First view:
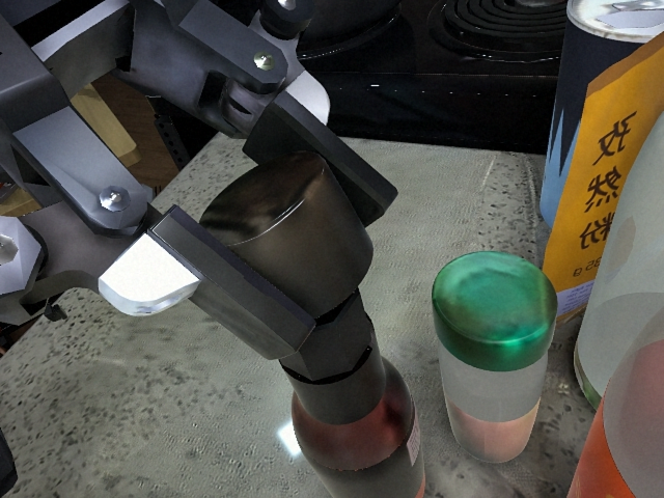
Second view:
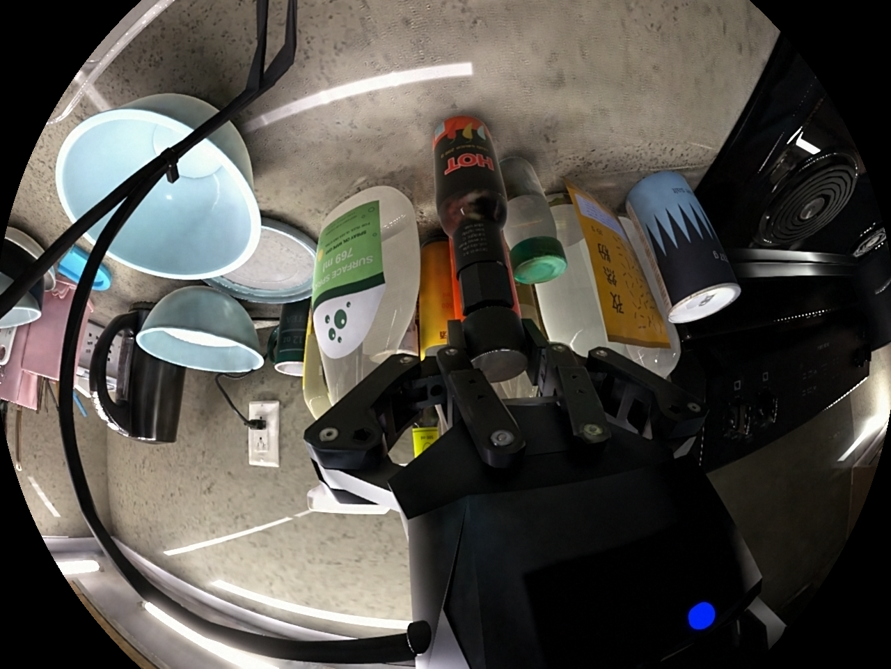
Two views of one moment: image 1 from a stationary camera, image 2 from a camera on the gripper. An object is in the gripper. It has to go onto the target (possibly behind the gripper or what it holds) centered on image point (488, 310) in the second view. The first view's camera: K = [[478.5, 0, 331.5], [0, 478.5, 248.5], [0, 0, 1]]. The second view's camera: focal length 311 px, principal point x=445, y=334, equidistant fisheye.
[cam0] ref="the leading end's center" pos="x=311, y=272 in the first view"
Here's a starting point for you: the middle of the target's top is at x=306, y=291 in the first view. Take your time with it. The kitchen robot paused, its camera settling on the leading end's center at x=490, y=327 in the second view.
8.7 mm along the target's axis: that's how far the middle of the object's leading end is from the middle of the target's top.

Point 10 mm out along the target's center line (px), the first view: x=297, y=266
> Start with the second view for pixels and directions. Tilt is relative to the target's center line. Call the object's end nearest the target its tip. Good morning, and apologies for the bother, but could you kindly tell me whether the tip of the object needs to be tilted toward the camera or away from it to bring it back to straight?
Toward
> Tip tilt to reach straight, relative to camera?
18° toward the camera.
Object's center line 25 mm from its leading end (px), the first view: x=257, y=195
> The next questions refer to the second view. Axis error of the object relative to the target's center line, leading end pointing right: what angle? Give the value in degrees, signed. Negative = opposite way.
-2
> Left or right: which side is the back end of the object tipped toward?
Right
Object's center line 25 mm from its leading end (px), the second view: x=497, y=367
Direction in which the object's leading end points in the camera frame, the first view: [0.46, 0.71, 0.53]
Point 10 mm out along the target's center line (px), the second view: x=490, y=327
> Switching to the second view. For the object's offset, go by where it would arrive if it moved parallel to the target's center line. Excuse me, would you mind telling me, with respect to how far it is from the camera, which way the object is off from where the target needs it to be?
Too far from the camera
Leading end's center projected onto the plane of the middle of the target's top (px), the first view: x=319, y=293
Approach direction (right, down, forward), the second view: [-0.08, -0.94, 0.33]
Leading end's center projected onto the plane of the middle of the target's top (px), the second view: x=488, y=312
